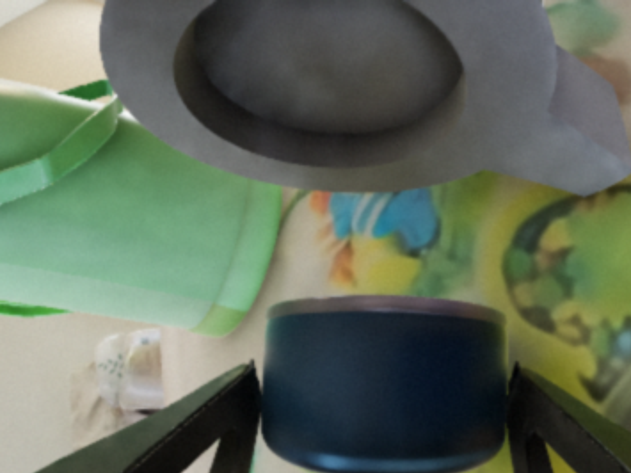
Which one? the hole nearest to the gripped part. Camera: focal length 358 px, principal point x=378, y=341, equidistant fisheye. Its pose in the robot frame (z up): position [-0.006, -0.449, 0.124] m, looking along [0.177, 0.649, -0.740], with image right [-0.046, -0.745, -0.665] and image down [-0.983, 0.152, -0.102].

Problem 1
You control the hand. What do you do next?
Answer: Swing the gripped part's rear end 3° left, pivoting on its leading end. Move the gripped part 27 mm left and 31 mm to the near side. Then guide it straight in.

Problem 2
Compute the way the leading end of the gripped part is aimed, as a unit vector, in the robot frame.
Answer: [0.99, -0.14, 0.04]

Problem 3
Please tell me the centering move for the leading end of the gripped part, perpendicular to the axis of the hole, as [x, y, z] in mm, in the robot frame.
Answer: [-0.9, -4.8, 40.6]

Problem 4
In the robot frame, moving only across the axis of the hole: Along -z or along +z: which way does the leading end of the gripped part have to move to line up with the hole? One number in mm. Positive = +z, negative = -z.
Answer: 41
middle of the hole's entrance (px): x=315, y=97
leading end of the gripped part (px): x=387, y=315
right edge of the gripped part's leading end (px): x=496, y=321
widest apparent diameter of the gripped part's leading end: 243 px
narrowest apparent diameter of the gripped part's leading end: 34 px
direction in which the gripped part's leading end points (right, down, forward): [0.03, -1.00, 0.05]
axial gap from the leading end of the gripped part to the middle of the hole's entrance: 51 mm
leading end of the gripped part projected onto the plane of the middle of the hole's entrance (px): x=400, y=166
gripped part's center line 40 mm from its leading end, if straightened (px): x=374, y=448
